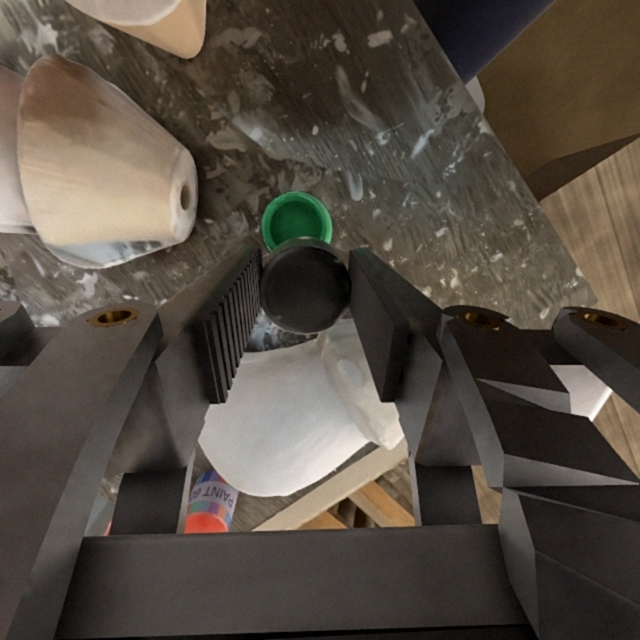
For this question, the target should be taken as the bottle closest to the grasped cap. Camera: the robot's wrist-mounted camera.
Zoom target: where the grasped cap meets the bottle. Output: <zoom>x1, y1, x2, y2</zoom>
<zoom>170, 120, 440, 390</zoom>
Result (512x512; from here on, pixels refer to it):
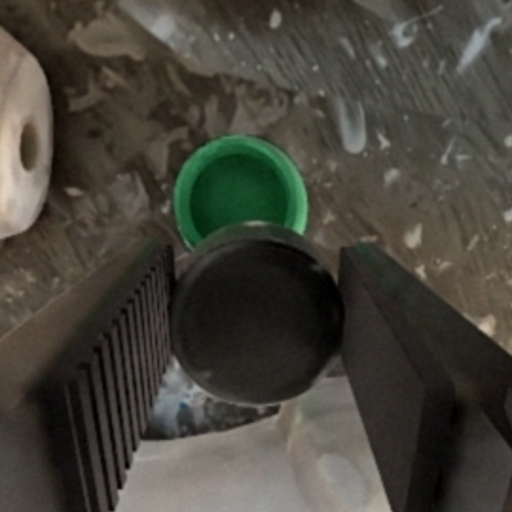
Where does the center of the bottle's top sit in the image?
(235, 205)
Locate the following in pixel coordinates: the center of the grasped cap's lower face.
(256, 302)
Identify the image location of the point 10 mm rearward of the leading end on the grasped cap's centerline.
(256, 318)
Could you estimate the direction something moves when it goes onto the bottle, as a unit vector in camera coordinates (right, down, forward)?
[-0.05, -0.30, 0.95]
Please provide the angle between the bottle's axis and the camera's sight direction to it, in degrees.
3°
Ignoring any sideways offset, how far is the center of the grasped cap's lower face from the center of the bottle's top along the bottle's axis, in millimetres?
Can't tell exactly when looking along the axis: probably 0 to 11 mm. A side view would settle it.
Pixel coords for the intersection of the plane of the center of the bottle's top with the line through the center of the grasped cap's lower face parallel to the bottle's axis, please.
(256, 296)
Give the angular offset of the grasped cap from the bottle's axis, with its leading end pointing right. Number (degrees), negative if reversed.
-1
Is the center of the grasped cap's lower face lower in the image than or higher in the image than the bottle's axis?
Lower
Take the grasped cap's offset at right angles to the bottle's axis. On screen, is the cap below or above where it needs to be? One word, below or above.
below
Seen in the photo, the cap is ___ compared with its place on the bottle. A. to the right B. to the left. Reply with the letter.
A
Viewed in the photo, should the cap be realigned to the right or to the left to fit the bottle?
Left
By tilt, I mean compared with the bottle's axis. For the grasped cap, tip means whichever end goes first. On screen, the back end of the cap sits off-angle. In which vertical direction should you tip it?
Up
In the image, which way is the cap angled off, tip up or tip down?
Tip up
